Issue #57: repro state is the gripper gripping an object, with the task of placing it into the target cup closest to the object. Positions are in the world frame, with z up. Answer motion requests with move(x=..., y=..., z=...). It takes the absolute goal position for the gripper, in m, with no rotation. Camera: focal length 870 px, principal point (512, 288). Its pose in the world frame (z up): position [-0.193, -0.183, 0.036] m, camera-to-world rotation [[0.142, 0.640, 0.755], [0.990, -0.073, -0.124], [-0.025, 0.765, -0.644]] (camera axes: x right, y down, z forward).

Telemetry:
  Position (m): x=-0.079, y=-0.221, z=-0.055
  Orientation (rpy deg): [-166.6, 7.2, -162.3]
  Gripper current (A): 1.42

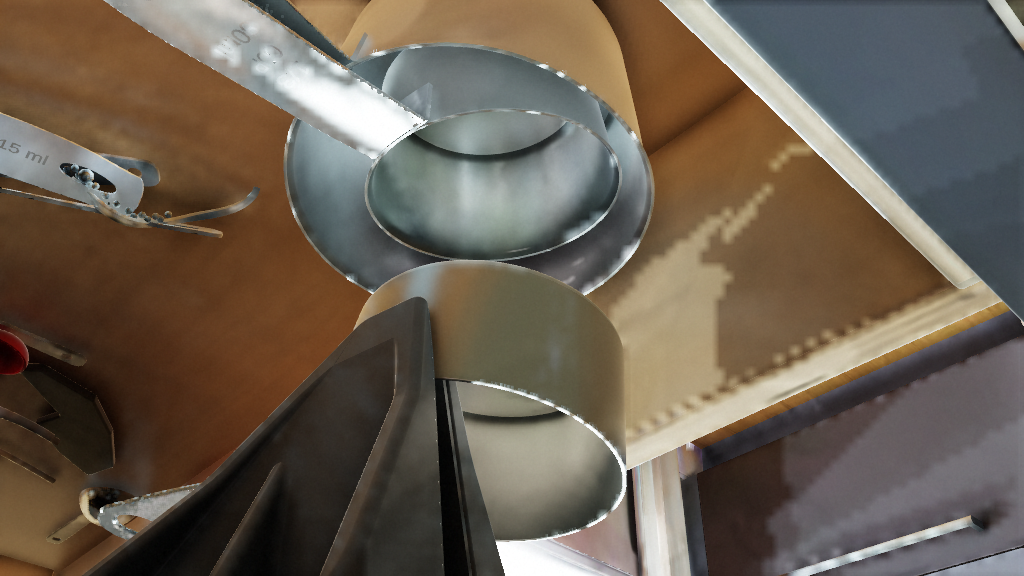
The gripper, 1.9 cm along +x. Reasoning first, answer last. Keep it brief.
Now at x=-0.079, y=-0.221, z=-0.055
Move by x=0.019, y=0.000, z=0.000
x: -0.079 + 0.019 = -0.060
y: -0.221 + 0.000 = -0.221
z: -0.055 + 0.000 = -0.055
Answer: move(x=-0.060, y=-0.221, z=-0.055)
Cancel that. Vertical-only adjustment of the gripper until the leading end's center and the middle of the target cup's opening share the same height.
move(x=-0.079, y=-0.221, z=-0.095)
